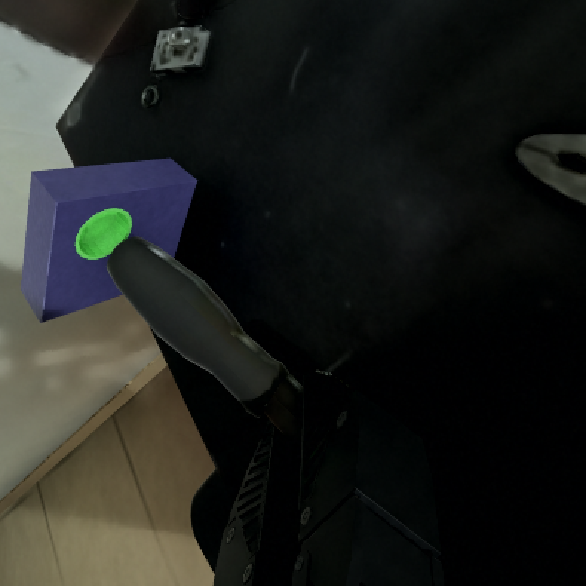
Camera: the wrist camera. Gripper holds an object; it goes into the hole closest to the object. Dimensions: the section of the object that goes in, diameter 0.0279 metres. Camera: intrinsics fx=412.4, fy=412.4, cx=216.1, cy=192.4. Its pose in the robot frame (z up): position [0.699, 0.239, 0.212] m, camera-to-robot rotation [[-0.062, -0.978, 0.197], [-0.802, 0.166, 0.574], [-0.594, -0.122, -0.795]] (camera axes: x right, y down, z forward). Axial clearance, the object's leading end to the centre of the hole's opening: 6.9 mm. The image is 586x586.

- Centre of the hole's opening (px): [104, 234]
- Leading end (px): [121, 249]
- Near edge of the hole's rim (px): [92, 219]
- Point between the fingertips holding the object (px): [315, 411]
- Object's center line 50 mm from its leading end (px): [183, 312]
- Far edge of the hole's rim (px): [116, 247]
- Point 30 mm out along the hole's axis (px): [135, 269]
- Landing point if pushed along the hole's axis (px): [114, 242]
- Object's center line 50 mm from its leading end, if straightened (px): [175, 312]
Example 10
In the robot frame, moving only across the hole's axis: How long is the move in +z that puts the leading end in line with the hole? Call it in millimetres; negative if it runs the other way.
9.2
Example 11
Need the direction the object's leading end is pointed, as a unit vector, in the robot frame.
[0.67, 0.73, 0.14]
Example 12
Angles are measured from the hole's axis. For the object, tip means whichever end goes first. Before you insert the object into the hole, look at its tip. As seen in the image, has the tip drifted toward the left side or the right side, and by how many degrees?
The left side, 3 degrees
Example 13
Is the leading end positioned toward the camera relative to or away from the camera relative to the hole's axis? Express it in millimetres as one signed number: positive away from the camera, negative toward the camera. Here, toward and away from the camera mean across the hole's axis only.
10.4
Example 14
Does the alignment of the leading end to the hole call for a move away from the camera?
No
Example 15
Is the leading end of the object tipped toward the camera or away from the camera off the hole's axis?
Toward
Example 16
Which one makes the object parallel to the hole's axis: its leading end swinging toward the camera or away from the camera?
Away
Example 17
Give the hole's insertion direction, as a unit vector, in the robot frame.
[0.66, 0.75, 0.00]
